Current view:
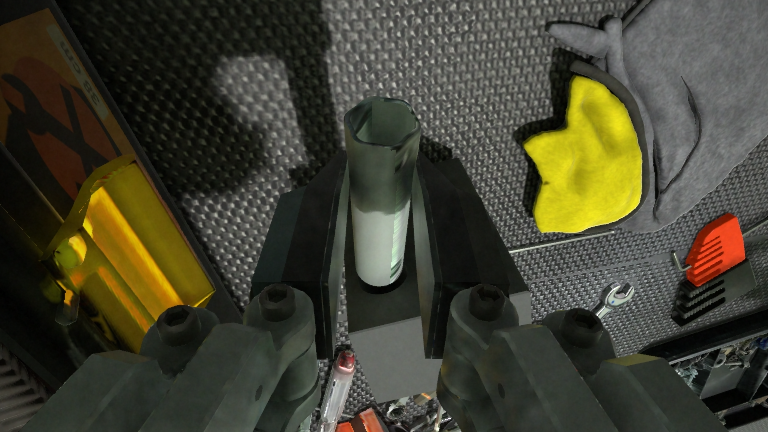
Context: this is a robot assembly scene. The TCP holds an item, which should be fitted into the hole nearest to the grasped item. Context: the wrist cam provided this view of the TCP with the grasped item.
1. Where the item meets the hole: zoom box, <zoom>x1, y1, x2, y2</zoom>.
<zoom>210, 80, 480, 350</zoom>
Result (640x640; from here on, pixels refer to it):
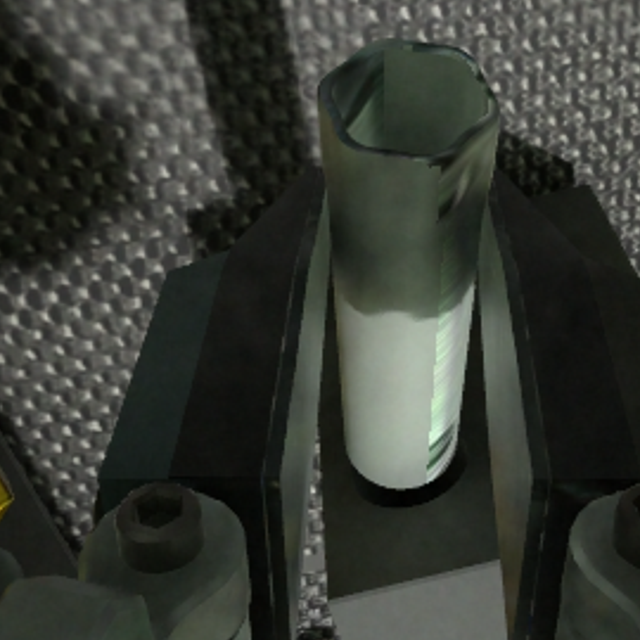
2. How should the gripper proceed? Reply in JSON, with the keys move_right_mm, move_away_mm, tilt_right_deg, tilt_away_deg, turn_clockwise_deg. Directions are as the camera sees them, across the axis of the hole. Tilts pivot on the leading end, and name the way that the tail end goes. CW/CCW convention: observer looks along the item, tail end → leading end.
{"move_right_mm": 0.2, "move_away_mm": 0.4, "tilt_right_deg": -8, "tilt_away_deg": 22, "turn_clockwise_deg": 0}
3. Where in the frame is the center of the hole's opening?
(408, 463)
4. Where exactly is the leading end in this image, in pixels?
(400, 440)
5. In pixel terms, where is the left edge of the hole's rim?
(351, 481)
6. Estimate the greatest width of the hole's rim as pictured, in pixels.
121
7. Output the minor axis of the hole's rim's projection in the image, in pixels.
82
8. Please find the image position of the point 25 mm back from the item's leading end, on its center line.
(402, 355)
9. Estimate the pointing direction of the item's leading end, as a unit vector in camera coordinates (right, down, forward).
[-0.02, 0.56, 0.83]
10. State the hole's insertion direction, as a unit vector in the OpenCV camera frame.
[0.22, 0.78, 0.58]
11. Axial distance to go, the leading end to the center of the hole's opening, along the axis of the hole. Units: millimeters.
5.3 mm
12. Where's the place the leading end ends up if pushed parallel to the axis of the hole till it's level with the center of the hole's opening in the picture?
(408, 464)
